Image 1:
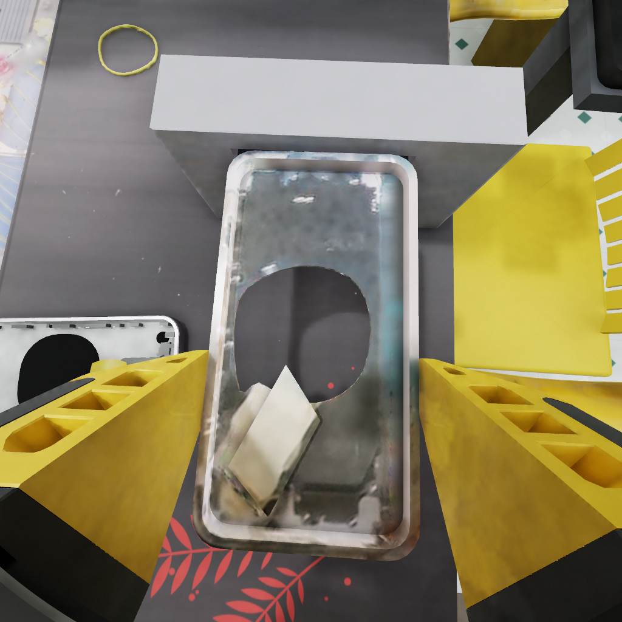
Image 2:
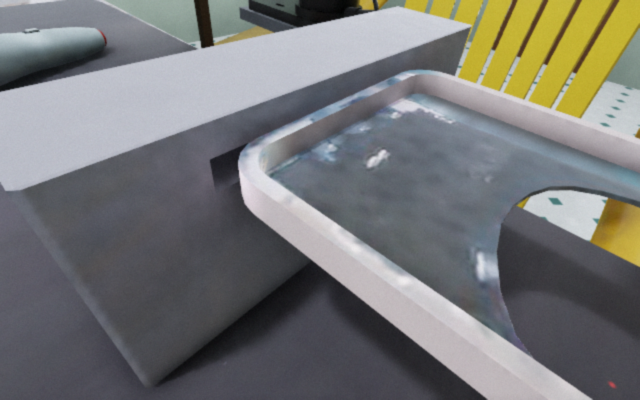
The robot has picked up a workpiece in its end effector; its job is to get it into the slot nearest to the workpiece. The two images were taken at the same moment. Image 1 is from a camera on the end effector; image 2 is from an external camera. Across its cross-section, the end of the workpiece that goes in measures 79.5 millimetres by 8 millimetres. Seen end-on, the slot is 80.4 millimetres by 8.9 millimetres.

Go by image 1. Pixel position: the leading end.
[322, 159]
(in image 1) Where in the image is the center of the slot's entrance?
[322, 159]
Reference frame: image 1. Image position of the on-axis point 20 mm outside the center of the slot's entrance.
[320, 201]
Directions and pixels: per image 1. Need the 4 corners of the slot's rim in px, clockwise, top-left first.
[230, 148], [416, 156], [408, 170], [236, 163]
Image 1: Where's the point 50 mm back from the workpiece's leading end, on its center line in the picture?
[316, 269]
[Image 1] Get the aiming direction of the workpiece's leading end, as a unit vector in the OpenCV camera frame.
[0.05, -0.99, 0.13]
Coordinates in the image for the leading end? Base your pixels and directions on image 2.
[341, 112]
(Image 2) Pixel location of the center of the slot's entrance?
[336, 118]
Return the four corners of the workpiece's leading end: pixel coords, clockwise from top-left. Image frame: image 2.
[238, 146], [410, 68], [405, 92], [242, 176]
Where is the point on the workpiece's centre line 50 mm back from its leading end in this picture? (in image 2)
[529, 202]
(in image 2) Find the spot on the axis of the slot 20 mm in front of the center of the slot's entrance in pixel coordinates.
[396, 147]
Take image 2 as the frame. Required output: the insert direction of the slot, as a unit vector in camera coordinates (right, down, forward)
[-0.73, -0.49, 0.48]
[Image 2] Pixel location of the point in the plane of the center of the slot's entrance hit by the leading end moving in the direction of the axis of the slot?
[337, 110]
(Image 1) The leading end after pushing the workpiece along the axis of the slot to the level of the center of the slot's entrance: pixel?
[322, 155]
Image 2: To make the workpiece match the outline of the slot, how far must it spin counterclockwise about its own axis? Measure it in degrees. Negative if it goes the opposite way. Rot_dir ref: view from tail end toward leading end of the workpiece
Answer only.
-0.7
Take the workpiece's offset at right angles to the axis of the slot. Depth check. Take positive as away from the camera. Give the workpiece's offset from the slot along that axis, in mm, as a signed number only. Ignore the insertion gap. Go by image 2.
-1
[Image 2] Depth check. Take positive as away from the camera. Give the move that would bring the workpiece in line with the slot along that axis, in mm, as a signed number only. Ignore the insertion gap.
+1
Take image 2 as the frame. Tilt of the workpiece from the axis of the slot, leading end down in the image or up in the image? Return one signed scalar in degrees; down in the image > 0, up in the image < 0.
0.1
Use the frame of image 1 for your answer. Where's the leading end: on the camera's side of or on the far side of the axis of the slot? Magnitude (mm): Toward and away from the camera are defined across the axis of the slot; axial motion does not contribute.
camera's side, 2 mm
